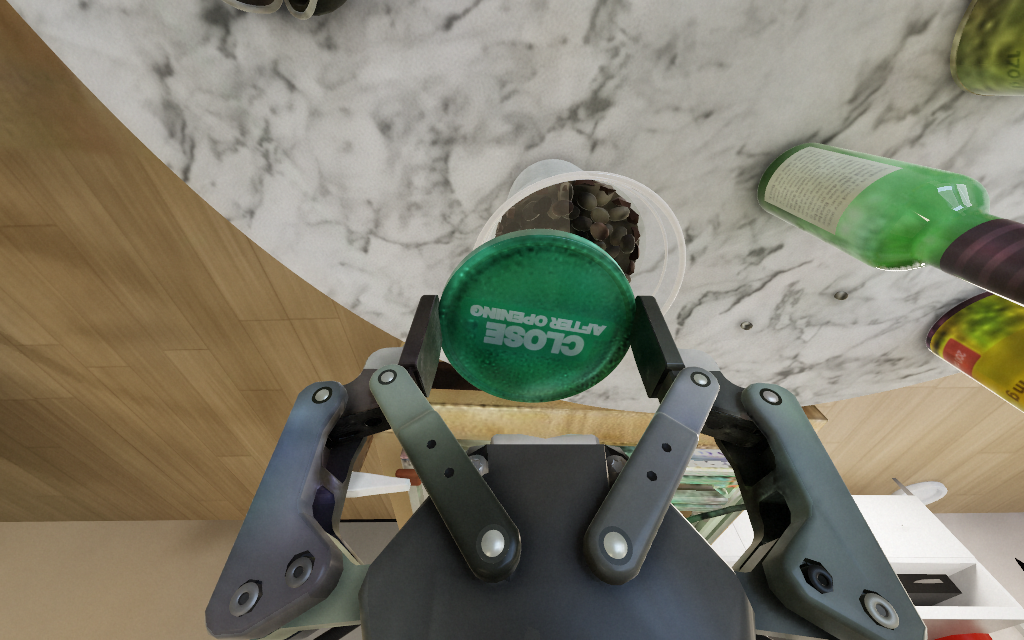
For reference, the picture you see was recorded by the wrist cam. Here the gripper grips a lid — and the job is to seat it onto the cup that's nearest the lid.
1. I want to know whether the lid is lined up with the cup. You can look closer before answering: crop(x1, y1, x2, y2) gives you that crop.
crop(200, 0, 760, 560)
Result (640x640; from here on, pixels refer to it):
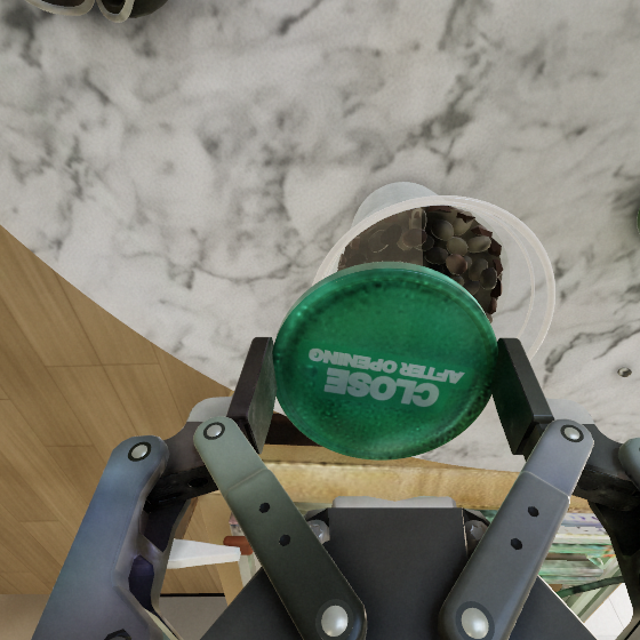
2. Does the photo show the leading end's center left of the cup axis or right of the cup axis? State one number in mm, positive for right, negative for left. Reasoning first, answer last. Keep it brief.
Leading end at [383, 369], cup at [429, 326]
Gap along the axis ≈ 11.1 mm
Pushed straight on, it lands at [381, 354]
Its miss has a component of 51.8 px left
Scale that way ≈ 2.48 px/mm
Offset = 51.8 / 2.48 = 20.9 mm
Final answer: -20.9
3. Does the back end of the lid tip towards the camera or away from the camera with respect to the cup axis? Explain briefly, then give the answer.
If it were straight, the lid would be seen about 37° from end-on
It's seen about 33° from end-on
Its back end leans 37 - 33 = 4° towards the camera, so its leading end points away from the camera
Final answer: towards
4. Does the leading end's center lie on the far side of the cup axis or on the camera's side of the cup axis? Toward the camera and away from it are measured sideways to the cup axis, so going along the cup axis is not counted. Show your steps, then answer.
Leading end at [383, 369], cup at [429, 326]
Gap along the axis ≈ 11.1 mm
Pushed straight on, it lands at [381, 354]
Its miss has a component of 18.1 px away from the camera
Scale that way ≈ 2.06 px/mm
Offset = 18.1 / 2.06 = 8.8 mm
Final answer: far side
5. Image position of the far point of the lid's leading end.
[401, 448]
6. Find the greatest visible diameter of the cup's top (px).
253
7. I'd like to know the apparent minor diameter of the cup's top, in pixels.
213
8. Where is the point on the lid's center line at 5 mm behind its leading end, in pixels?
[383, 376]
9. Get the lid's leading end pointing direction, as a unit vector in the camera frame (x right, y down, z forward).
[0.01, -0.53, 0.85]
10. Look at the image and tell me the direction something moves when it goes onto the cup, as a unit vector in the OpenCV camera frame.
[0.00, -0.59, 0.81]
